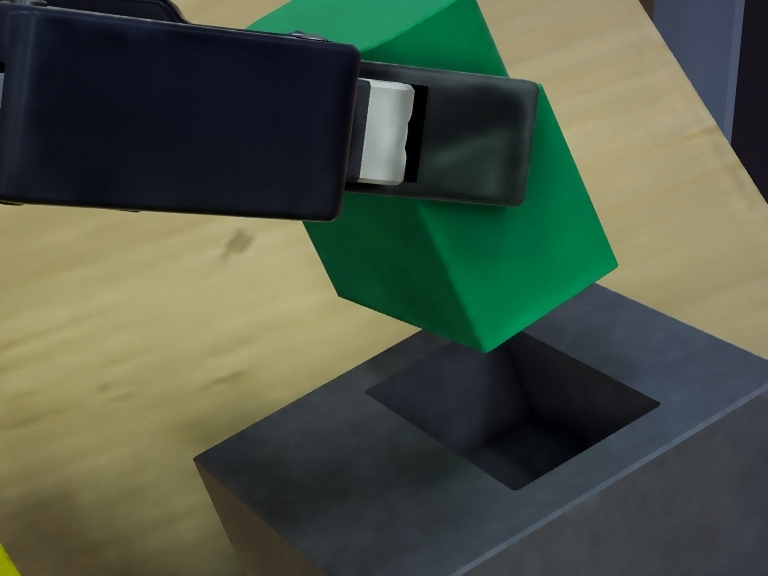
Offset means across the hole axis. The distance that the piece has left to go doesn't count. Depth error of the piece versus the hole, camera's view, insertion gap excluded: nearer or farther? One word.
farther
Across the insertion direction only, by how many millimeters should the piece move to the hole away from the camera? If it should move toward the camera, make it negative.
-3 mm
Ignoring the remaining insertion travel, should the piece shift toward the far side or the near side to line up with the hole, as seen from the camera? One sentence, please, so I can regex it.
It should shift toward the near side.
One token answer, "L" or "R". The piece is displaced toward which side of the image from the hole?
R
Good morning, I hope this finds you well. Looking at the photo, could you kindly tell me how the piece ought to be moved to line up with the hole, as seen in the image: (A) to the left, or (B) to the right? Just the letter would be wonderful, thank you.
A
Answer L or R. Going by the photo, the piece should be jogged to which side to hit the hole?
L
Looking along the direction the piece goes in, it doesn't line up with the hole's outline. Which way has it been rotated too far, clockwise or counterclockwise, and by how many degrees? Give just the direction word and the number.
counterclockwise 2
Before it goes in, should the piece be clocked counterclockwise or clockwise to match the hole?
clockwise
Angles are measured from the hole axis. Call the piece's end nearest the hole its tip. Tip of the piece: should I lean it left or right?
Left.
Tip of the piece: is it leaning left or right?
Right.
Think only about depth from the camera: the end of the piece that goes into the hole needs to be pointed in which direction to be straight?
Away from the camera
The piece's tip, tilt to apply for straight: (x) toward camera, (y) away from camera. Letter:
y
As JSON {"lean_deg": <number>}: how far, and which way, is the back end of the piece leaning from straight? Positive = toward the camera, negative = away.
{"lean_deg": -2}
